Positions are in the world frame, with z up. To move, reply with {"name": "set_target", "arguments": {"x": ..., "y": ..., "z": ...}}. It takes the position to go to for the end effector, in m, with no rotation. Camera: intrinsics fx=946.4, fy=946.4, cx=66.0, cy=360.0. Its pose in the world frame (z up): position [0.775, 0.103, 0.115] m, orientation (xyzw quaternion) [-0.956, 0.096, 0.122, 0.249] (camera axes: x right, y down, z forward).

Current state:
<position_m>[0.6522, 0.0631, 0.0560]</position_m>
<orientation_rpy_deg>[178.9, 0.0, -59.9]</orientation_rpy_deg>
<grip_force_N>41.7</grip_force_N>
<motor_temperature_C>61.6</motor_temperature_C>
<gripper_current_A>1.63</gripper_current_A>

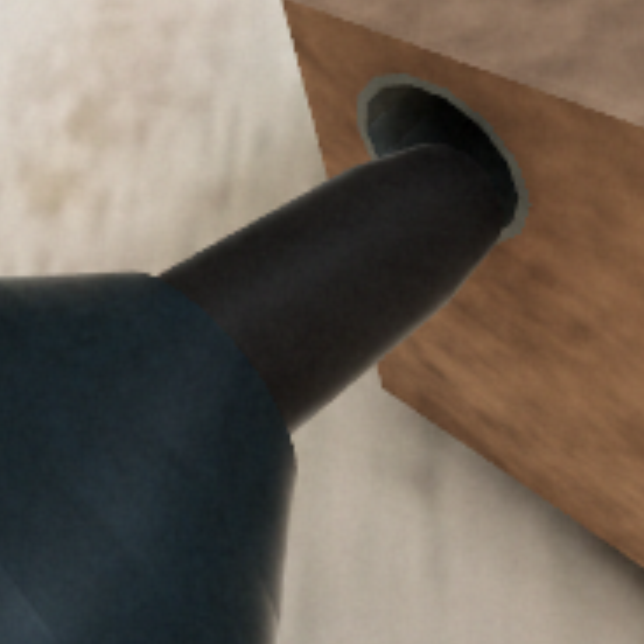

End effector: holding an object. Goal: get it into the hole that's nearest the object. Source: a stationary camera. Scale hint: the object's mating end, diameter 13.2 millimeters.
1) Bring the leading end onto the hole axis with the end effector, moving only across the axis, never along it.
{"name": "set_target", "arguments": {"x": 0.6507, "y": 0.0655, "z": 0.0566}}
